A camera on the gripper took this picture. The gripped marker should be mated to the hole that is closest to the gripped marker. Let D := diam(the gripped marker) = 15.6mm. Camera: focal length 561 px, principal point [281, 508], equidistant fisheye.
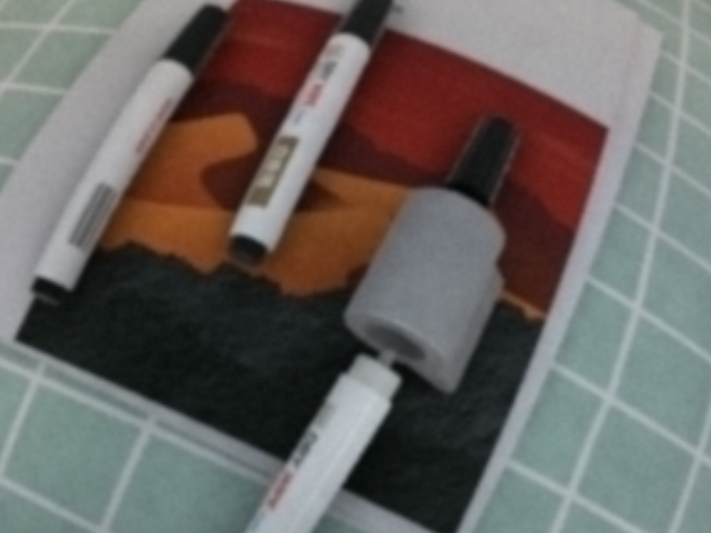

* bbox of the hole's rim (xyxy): [363, 323, 426, 360]
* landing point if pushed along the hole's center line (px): [394, 343]
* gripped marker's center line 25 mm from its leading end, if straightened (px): [351, 427]
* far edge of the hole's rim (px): [390, 351]
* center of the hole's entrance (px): [394, 342]
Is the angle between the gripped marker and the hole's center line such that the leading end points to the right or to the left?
right
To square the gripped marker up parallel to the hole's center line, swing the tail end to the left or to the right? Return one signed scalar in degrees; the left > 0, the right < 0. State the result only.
-5
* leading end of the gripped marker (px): [391, 349]
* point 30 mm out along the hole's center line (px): [346, 437]
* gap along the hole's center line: 2.0 mm
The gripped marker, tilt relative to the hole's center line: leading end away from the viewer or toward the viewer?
toward
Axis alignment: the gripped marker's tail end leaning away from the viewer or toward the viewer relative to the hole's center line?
away
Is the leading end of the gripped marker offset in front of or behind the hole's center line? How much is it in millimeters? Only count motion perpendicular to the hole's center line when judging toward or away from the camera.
Can't tell exactly from this view: somewhere between 7.0 mm in front and 4.0 mm behind. A closer look or another angle would help.
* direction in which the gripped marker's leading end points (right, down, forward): [0.51, -0.83, -0.21]
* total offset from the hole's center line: 0.5 mm
